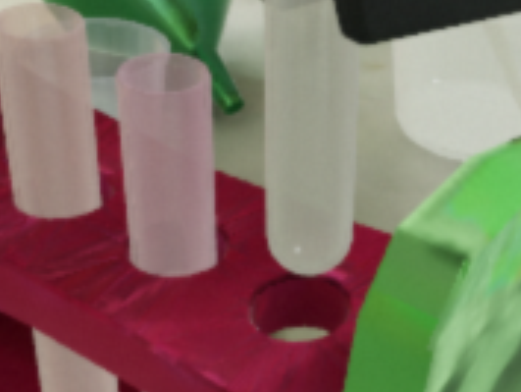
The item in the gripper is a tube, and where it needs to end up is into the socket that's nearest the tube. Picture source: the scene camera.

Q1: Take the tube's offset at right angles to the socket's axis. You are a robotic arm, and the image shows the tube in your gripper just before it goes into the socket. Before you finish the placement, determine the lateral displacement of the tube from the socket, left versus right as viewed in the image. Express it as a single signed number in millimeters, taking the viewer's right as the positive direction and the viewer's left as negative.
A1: +1.0 mm
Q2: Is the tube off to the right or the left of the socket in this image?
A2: The right
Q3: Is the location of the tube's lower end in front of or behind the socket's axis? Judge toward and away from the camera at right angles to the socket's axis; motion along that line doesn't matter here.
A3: Behind
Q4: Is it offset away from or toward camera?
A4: Away
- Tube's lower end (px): (309, 266)
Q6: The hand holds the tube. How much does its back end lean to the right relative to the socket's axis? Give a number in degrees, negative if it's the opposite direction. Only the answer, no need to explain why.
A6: -1
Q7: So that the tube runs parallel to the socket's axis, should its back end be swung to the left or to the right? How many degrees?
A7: Right, 1°
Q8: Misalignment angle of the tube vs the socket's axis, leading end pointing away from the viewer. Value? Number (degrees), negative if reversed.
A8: 1
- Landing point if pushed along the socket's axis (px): (309, 279)
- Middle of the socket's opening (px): (300, 306)
